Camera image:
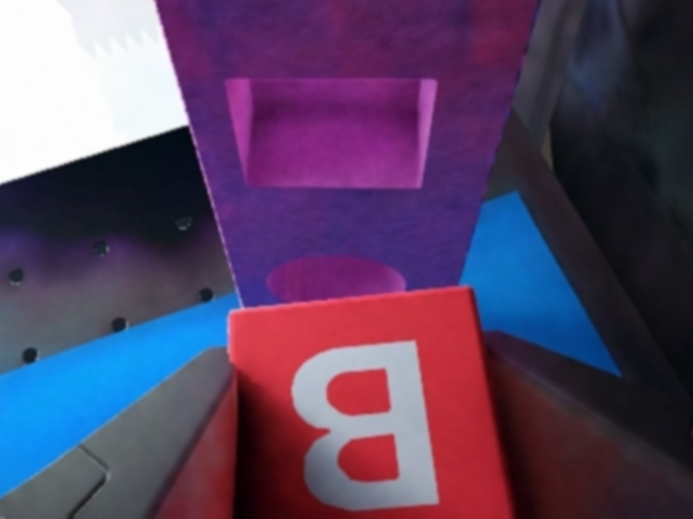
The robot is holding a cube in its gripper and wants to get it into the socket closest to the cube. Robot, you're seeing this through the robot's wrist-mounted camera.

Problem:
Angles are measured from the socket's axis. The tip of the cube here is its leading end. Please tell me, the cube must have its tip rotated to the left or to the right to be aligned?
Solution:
To the right.
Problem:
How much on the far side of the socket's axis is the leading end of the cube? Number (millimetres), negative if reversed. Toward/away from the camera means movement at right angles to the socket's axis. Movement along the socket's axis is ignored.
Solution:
-4.5
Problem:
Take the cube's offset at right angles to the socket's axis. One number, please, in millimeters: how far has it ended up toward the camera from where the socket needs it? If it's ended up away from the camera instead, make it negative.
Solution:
+4.5 mm
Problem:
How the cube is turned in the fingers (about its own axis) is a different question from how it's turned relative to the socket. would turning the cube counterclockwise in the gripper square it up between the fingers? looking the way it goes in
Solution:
no
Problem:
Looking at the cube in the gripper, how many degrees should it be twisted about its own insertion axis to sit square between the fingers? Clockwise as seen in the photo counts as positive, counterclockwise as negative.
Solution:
6°
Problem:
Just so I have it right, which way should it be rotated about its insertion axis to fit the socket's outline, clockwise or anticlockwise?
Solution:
Clockwise
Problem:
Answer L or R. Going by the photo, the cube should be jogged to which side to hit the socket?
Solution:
L
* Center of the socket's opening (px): (331, 138)
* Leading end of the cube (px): (355, 337)
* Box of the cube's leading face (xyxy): [226, 282, 474, 380]
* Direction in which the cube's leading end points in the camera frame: [-0.06, -0.85, 0.52]
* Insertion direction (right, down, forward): [0.05, -0.86, 0.51]
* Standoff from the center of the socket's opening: 35.4 mm
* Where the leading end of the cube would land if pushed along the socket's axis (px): (357, 123)
